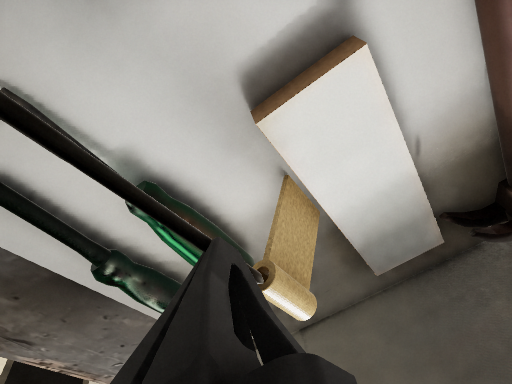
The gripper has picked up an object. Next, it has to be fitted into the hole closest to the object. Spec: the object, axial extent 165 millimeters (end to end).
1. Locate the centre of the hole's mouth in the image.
(261, 275)

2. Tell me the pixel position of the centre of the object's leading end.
(262, 282)

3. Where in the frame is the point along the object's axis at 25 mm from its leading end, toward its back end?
(228, 259)

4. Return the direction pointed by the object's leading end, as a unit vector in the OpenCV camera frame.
[0.64, 0.58, 0.51]

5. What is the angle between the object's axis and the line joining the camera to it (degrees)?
48

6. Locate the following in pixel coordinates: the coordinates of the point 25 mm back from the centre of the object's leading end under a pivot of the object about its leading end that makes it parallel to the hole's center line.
(231, 260)

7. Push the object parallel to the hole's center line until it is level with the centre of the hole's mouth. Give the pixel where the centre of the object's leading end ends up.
(264, 283)

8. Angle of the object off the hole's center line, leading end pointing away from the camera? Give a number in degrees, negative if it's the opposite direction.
-6

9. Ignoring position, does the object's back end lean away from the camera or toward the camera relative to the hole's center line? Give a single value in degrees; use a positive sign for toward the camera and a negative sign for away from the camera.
-6

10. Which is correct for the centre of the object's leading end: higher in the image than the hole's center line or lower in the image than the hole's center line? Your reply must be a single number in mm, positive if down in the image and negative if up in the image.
2.6

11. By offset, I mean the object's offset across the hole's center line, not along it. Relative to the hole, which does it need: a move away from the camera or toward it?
away
